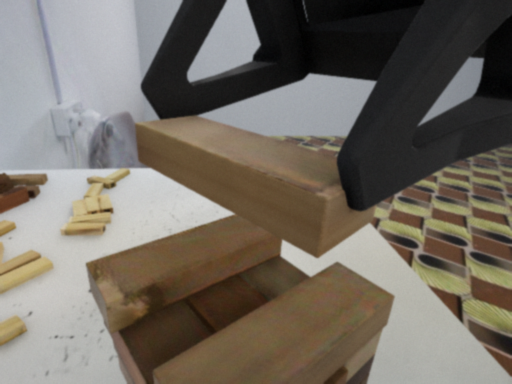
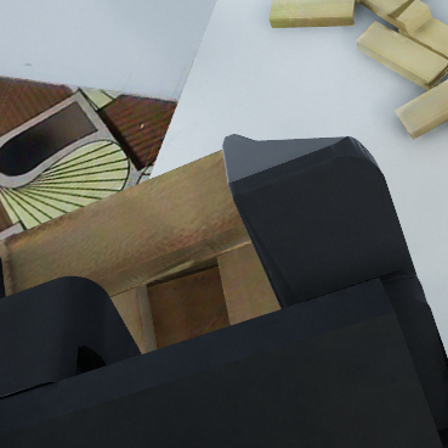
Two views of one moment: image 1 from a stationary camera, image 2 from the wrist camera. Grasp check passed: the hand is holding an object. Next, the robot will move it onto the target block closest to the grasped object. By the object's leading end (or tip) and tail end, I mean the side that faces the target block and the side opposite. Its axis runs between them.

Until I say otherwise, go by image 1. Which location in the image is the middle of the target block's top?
(237, 308)
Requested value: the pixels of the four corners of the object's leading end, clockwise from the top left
(137, 161), (195, 149), (373, 221), (317, 259)
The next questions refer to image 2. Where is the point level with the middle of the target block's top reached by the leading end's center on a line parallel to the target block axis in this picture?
(186, 301)
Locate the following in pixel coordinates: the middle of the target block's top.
(191, 307)
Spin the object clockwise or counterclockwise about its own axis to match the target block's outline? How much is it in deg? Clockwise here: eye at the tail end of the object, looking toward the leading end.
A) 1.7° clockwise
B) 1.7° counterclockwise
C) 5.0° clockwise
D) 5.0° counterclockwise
C
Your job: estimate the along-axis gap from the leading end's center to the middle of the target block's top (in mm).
46.2 mm
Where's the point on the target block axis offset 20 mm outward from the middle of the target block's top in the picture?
(172, 286)
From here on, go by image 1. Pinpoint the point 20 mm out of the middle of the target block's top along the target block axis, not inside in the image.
(238, 259)
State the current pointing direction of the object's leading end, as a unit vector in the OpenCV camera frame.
[-0.05, 0.91, 0.41]
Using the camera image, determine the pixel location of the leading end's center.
(236, 186)
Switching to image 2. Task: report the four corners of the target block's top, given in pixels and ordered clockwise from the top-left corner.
(146, 286), (225, 263), (240, 330), (157, 352)
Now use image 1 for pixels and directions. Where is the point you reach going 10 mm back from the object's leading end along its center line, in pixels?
(237, 151)
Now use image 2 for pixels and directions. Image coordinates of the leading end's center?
(136, 247)
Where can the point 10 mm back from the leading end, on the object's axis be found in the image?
(122, 233)
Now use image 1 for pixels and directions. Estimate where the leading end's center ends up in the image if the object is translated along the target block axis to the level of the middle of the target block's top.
(233, 313)
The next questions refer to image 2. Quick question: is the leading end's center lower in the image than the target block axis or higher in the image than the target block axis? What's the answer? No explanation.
higher
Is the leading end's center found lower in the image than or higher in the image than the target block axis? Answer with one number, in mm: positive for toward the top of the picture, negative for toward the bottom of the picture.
+2.2
